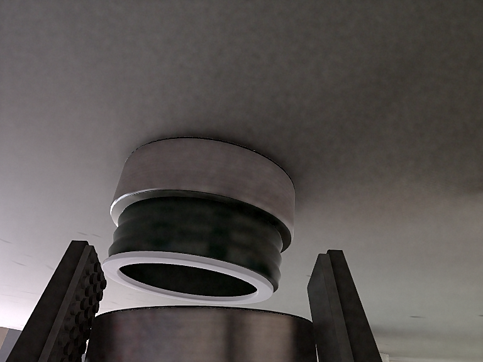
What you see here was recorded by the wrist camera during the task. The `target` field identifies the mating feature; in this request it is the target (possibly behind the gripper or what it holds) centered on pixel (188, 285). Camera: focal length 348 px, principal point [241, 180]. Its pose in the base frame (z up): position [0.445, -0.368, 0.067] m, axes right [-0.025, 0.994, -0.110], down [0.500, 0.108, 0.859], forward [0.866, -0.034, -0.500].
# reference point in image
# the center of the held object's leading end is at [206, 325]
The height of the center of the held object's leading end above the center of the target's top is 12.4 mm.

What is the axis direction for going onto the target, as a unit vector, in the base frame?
[0.00, 0.00, -1.00]

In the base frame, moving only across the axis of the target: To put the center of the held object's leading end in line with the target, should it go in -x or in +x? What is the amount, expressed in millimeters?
3.0 mm +x

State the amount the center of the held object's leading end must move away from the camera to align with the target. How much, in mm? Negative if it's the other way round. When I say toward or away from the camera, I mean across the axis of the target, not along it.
4.0

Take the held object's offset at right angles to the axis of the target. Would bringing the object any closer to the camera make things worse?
Yes

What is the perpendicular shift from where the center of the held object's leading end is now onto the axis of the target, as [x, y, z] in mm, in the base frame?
[3.0, -8.4, 0.0]

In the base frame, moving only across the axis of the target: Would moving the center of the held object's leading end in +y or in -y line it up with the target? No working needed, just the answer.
-y

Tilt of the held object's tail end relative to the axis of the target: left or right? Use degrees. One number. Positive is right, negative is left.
6

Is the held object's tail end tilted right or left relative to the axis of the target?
Right
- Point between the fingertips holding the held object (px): [210, 244]
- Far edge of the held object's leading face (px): [201, 337]
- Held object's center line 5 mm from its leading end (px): [205, 342]
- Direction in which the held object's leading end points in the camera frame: [0.01, -0.86, 0.50]
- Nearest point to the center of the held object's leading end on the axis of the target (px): [181, 323]
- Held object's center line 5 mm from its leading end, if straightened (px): [203, 342]
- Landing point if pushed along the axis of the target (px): [212, 286]
